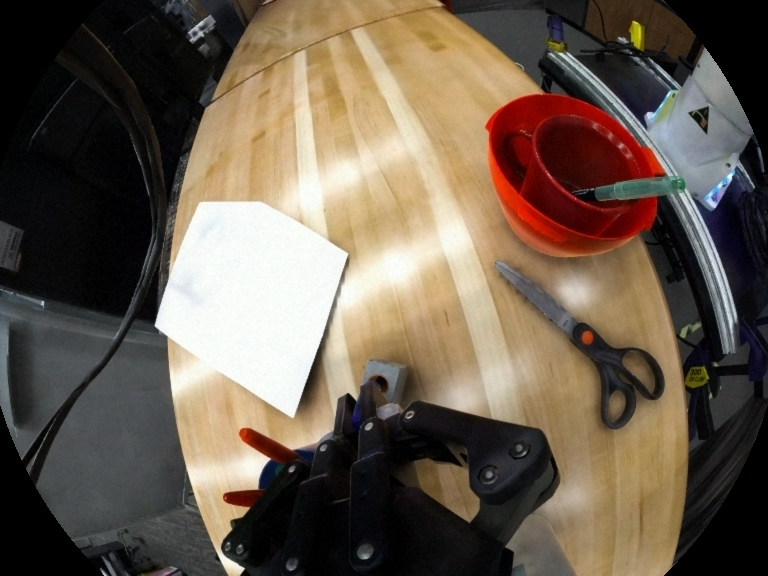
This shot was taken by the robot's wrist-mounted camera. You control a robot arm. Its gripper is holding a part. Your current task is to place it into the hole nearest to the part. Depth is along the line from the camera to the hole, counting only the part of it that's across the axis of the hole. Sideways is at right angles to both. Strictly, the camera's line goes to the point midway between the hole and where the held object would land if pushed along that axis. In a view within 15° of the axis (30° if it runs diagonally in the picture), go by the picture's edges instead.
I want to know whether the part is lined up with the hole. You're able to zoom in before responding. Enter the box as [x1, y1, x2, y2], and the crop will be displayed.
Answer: [330, 350, 430, 450]
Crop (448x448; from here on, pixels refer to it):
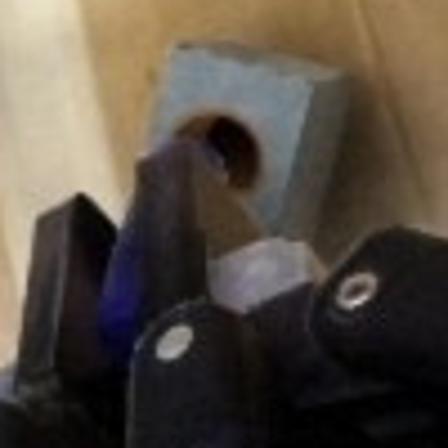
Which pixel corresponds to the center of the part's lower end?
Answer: [183, 174]
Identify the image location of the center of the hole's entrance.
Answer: [212, 160]
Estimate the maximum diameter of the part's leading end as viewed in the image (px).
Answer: 86 px
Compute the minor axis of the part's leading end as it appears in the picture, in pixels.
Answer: 75 px
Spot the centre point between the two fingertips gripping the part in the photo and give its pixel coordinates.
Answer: [150, 224]
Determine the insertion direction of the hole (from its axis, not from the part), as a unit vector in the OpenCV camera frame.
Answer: [0.25, 0.24, 0.94]
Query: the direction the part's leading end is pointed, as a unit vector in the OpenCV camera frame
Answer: [0.06, -0.08, 0.99]
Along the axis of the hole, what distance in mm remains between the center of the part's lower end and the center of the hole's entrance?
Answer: 15.8 mm
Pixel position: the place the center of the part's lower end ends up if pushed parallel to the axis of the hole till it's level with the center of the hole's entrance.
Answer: [213, 163]
